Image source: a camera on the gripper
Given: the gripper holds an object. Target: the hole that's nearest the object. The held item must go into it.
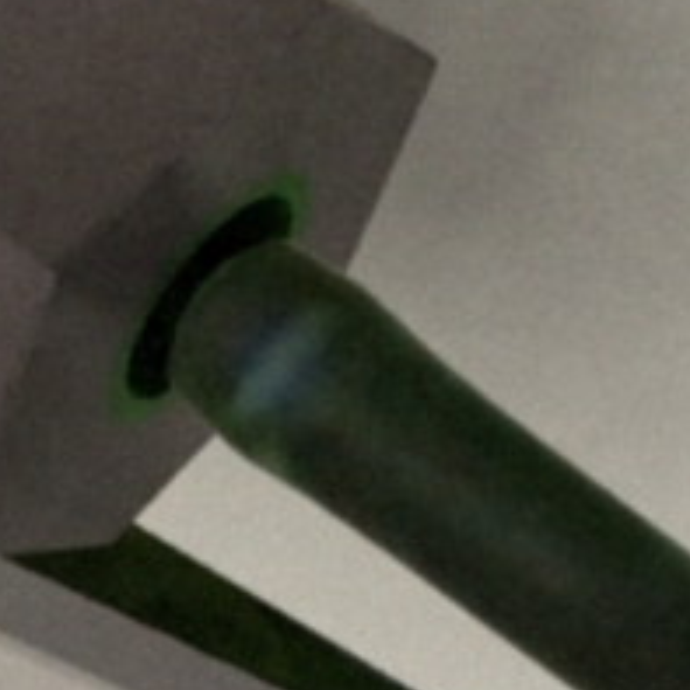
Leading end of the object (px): (210, 300)
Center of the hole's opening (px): (211, 298)
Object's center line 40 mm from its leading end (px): (595, 592)
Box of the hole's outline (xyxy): [127, 195, 291, 398]
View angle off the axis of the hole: 71°
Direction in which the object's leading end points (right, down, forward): [-0.78, -0.56, 0.27]
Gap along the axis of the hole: 2.8 mm
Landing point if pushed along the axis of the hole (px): (184, 281)
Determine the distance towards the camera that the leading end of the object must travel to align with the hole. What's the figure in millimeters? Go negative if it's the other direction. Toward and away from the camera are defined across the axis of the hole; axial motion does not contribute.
-7.9
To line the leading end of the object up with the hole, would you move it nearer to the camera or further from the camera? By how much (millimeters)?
Further, 7.9 mm
